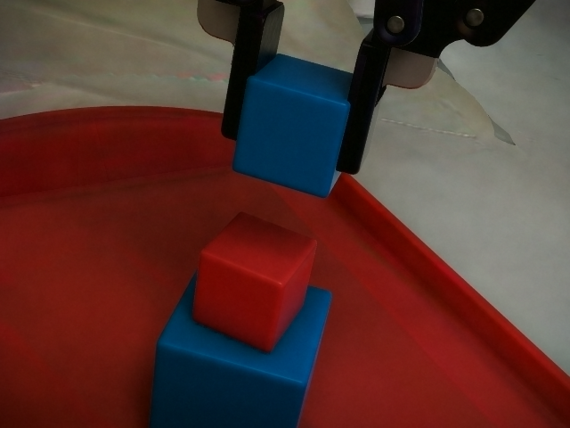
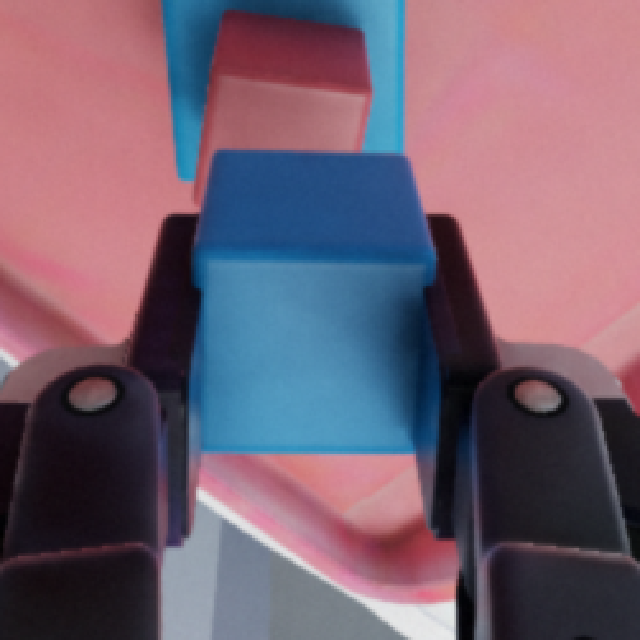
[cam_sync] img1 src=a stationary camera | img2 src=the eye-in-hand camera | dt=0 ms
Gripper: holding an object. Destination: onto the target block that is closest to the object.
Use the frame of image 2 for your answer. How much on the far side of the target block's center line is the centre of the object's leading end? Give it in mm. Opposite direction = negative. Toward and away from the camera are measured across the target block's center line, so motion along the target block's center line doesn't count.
-2

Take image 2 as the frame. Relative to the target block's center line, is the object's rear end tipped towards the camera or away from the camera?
Towards

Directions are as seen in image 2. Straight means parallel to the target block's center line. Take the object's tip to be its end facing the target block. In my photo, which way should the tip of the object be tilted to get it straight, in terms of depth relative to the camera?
Toward the camera

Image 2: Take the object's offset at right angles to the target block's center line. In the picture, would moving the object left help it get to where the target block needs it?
Yes

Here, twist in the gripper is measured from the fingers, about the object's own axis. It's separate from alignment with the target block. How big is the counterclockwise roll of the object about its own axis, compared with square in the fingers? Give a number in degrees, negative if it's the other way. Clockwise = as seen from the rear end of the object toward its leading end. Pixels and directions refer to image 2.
-0.5

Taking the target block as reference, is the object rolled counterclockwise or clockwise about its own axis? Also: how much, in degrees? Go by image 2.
Counterclockwise, 7.2°

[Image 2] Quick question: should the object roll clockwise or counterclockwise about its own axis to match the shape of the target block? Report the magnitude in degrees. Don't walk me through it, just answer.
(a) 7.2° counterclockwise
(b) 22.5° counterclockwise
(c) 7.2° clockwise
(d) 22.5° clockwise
c
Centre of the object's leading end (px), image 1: (290, 168)
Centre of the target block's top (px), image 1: (260, 244)
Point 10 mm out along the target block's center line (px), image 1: (265, 218)
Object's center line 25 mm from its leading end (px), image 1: (307, 90)
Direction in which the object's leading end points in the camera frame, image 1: [-0.19, 0.87, 0.46]
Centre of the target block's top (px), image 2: (280, 151)
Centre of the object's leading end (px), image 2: (307, 236)
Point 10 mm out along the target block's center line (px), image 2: (279, 180)
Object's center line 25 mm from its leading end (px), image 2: (310, 338)
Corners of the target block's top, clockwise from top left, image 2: (210, 66), (375, 90), (346, 229), (190, 209)
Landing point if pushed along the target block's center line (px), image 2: (307, 142)
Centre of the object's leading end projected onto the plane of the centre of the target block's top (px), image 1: (276, 245)
